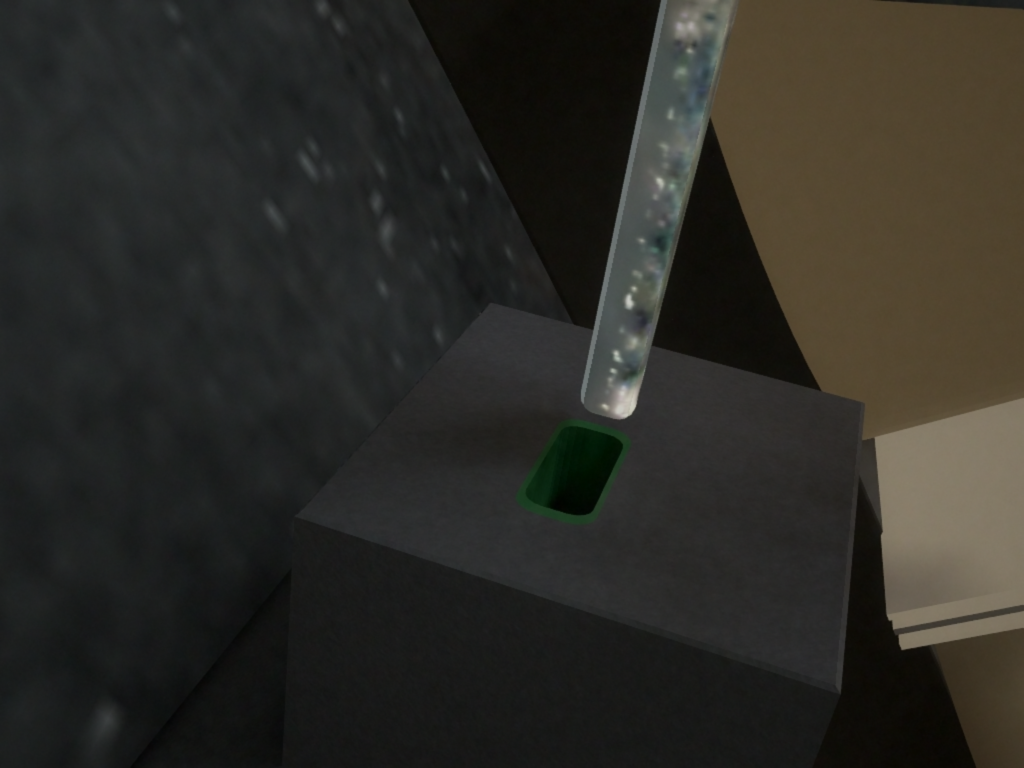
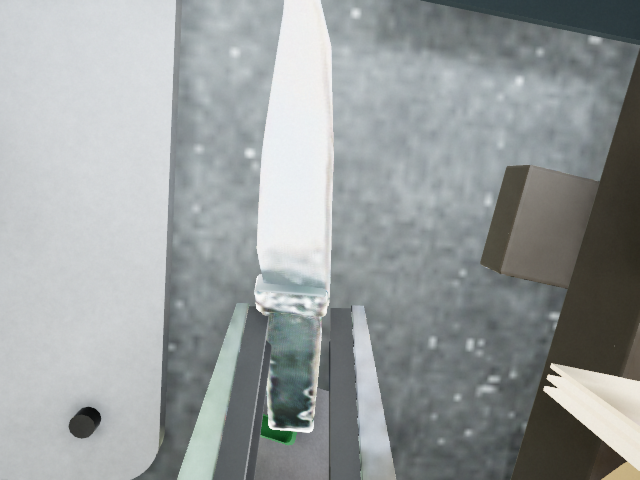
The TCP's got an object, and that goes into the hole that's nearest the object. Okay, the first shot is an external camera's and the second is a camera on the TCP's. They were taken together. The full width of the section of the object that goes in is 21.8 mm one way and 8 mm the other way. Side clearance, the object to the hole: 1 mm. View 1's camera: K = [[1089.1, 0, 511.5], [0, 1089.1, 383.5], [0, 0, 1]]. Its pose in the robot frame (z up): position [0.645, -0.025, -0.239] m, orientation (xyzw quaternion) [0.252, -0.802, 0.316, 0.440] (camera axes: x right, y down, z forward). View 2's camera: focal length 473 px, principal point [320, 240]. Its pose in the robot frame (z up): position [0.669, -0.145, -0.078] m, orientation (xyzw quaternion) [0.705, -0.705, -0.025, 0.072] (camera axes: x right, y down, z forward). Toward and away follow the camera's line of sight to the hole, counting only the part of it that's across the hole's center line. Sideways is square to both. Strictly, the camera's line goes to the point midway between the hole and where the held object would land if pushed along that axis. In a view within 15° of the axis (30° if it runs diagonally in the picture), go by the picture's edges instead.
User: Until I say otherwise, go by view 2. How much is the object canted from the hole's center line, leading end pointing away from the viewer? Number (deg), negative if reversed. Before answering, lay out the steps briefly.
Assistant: Leading end at [291, 424]
50 mm back along its center line: [291, 368]
If it were straight, that would be at [321, 370]
The difference has a component of 10.9 px toward the viewer
At about 2.05 px/mm, that's 10.9 / 2.05 = 5.3 mm
Its rear end leans asin(5.3 / 50) = 6° that way, so its leading end points away from the viewer
So: 6
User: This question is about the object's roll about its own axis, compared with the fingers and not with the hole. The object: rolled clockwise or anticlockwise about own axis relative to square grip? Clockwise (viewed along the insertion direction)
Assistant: Clockwise
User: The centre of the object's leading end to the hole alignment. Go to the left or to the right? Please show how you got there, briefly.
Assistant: Leading end at [291, 424], hole at [269, 427]
Gap along the axis ≈ 12.2 mm
Pushed straight in, it lands at [285, 435]
Its miss has a component of 17.5 px to the right
Scale that way ≈ 2.01 px/mm
Offset = 17.5 / 2.01 = 8.7 mm
So: Left
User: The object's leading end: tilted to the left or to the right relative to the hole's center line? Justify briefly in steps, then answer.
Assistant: Leading end at [291, 424]
50 mm back along its center line: [291, 368]
If it were straight, that would be at [321, 370]
The difference has a component of 27.4 px to the left
At about 2.44 px/mm, that's 27.4 / 2.44 = 11.2 mm
Its rear end leans asin(11.2 / 50) = 13° that way, so its leading end points to the right
So: Right
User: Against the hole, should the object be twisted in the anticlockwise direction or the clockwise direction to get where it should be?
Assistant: clockwise
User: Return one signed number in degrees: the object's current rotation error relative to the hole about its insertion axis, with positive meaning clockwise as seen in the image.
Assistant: -6
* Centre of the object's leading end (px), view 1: [615, 375]
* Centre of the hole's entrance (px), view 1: [576, 467]
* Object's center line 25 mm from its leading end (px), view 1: [647, 239]
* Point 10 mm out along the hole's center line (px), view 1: [587, 410]
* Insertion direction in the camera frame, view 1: [-0.14, 0.87, 0.48]
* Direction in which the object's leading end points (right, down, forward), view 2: [-0.04, 0.73, 0.68]
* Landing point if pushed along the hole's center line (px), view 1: [601, 443]
